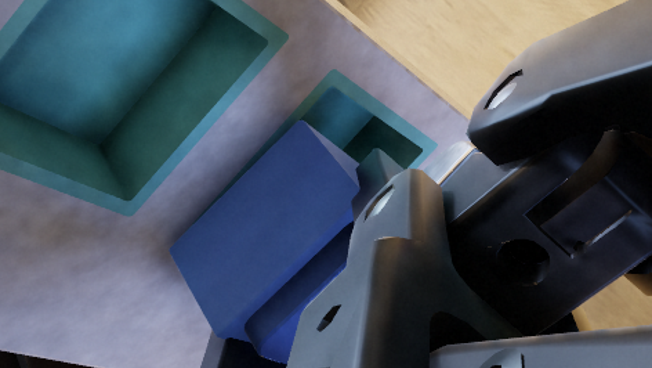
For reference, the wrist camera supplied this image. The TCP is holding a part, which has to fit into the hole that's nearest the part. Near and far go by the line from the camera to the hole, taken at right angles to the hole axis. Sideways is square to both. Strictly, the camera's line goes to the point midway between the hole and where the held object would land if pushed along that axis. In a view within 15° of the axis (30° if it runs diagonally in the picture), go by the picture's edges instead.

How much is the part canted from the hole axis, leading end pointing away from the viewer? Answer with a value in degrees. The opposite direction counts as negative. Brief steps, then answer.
If it were straight, the part would be seen about 54° from end-on
It's seen about 55° from end-on
Its rear end leans 55 - 54 = 1° away from the viewer, so its leading end points toward the viewer
Final answer: -1
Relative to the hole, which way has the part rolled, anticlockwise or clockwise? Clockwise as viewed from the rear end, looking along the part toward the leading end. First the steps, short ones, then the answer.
Across its leading end, its midline runs from [220, 273] to [345, 152]
Matched to the hole, that would run from [224, 275] to [342, 150]
So it's rolled about 4° clockwise
Final answer: Clockwise
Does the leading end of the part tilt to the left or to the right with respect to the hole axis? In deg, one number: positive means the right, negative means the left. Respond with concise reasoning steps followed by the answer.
Leading end at [282, 213]
10 mm back along its center line: [310, 253]
If it were straight, that would be at [310, 253]
The difference has a component of 0.4 px to the left
At about 5.89 px/mm, that's 0.4 / 5.89 = 0.1 mm
Its rear end leans asin(0.1 / 10) = 1° that way, so its leading end points to the right
Final answer: 1
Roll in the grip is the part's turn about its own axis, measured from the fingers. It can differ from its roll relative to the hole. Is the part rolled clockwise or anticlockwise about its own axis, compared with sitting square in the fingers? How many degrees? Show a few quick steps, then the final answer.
Across its leading end, its midline runs from [220, 273] to [345, 152]
Square in the fingers, that would run from [224, 275] to [342, 150]
So it's rolled about 4° clockwise
Final answer: Clockwise, 4°
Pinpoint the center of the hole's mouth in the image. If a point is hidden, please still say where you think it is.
[318, 187]
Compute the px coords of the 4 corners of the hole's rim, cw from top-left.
[331, 84], [424, 150], [308, 271], [199, 229]
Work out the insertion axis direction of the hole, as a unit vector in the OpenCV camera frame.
[-0.46, -0.58, 0.67]
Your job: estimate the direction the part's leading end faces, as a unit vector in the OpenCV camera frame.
[-0.46, -0.59, 0.66]
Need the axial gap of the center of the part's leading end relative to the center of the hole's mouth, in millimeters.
0.3 mm
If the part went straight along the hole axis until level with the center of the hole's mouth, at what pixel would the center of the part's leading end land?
[281, 212]
